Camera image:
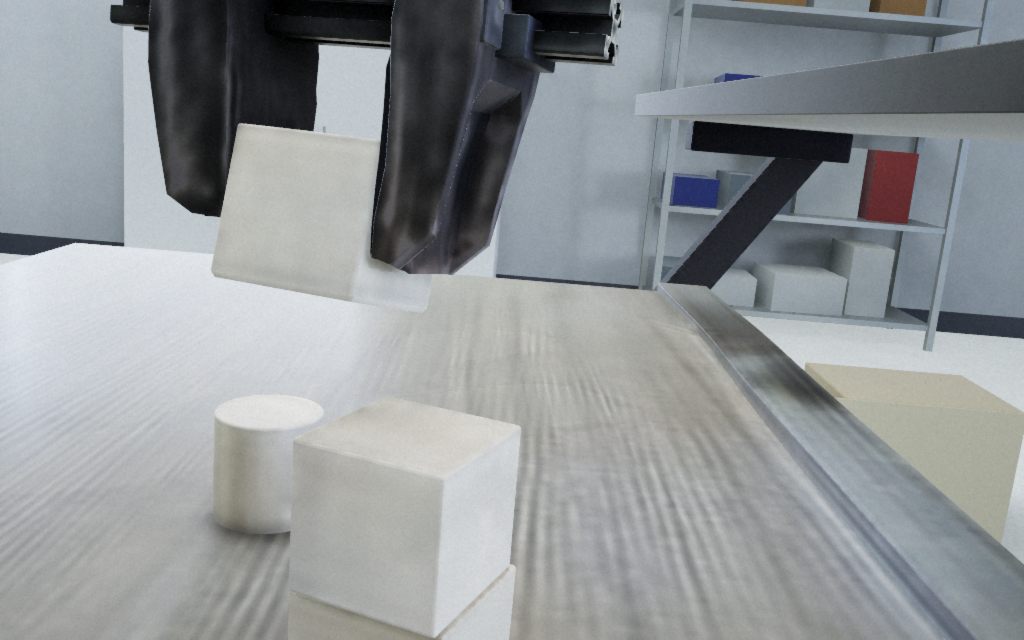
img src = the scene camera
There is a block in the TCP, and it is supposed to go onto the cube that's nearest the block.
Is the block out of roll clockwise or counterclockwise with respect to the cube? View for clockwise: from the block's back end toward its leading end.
Counterclockwise
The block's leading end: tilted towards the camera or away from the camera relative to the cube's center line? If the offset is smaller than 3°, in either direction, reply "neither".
Towards
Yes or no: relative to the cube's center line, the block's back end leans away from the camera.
Yes
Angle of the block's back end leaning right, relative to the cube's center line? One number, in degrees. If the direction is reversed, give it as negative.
7.2
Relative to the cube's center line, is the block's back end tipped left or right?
Right
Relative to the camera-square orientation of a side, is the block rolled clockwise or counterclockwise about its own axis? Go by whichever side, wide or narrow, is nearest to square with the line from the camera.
Clockwise
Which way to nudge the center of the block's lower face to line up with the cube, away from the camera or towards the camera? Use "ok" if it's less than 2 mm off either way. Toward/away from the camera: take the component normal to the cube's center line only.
Towards
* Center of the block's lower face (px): [323, 295]
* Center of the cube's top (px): [412, 430]
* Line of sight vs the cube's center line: 70.8°
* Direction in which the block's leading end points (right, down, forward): [-0.18, 0.98, 0.00]
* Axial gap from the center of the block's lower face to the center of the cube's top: 2.0 cm
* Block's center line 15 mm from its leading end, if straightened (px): [327, 215]
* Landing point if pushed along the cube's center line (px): [319, 398]
